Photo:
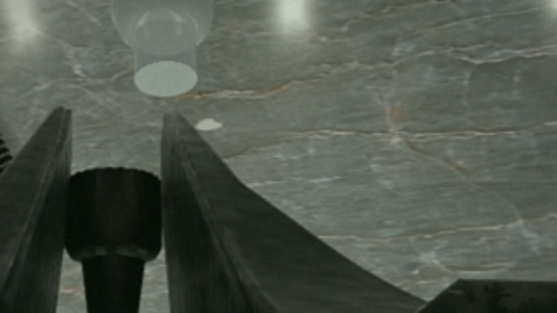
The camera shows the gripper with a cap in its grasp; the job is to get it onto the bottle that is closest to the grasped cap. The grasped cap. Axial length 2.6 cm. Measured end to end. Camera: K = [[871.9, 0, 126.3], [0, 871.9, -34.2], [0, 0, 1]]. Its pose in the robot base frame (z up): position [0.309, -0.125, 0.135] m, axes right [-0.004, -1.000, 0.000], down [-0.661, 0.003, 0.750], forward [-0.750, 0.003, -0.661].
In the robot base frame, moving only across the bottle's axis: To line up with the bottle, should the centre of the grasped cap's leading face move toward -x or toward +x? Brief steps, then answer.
Move to the right ≈ 9.2 mm, along [0.02, -1.00, 0.00]
Move away from the viewer ≈ 5.7 mm, along [-1.00, -0.02, 0.00]
x: 9.2 × 0.02 + 5.7 × -1.0 = -5.5 mm
Answer: -x
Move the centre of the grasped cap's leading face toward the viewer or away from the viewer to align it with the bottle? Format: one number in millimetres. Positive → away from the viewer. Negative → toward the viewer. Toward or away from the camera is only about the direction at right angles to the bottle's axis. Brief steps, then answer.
Leading end at (113, 180), bottle at (165, 79)
Gap along the axis ≈ 23.4 mm
Pushed straight on, it lands at (115, 62)
Its miss has a component of 17.8 px toward the viewer
Scale that way ≈ 3.13 px/mm
Offset = 17.8 / 3.13 = 5.7 mm
Answer: 5.7
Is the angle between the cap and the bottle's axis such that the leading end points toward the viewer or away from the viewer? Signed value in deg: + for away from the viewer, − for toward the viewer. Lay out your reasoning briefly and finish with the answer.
If it were straight, the cap would be seen about 62° from end-on
It's seen about 74° from end-on
Its back end leans 74 - 62 = 12° away from the viewer, so its leading end points toward the viewer
Answer: -12
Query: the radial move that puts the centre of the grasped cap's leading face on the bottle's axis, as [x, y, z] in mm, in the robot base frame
[-5.5, -9.3, 0.0]
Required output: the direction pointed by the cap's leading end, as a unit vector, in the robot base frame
[0.19, 0.00, -0.98]
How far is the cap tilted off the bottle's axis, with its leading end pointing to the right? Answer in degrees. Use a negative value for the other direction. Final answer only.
0
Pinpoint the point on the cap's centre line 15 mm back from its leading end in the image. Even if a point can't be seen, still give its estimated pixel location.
(113, 277)
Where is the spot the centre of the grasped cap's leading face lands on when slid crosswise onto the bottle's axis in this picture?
(169, 196)
